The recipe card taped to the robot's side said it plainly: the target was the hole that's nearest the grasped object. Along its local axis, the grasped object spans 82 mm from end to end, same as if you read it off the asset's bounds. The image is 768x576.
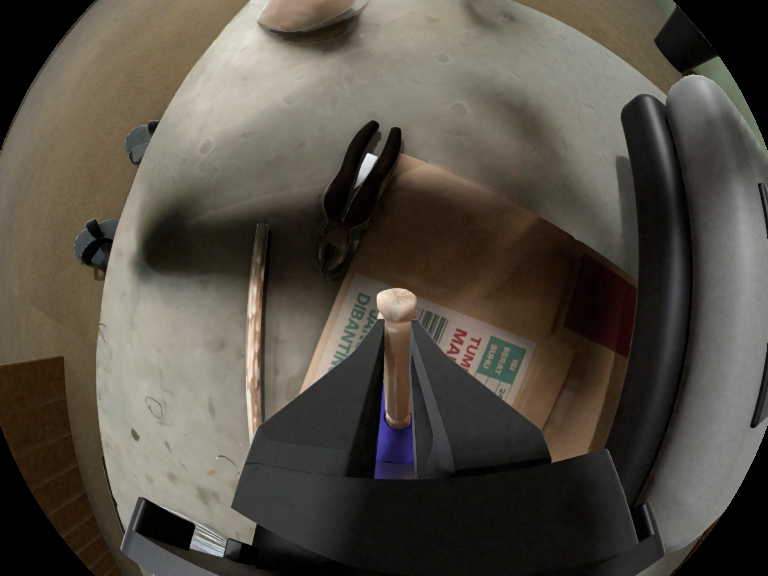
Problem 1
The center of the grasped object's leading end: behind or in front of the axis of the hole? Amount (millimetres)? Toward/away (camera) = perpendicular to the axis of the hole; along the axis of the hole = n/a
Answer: 2.7 mm in front
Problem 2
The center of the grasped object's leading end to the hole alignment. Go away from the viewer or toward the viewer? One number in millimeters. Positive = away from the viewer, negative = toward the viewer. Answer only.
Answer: +2.7
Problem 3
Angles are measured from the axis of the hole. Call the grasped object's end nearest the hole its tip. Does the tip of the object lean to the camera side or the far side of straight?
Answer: It leans to the camera side, by 4°.
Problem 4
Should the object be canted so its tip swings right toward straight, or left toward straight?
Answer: Left
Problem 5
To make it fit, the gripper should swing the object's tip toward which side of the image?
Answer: Left
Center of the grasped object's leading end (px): [398, 419]
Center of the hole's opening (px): [397, 418]
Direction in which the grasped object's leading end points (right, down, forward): [0.04, 0.89, 0.45]
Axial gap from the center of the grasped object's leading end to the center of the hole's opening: 3.0 mm
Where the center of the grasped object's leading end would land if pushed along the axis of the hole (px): [397, 422]
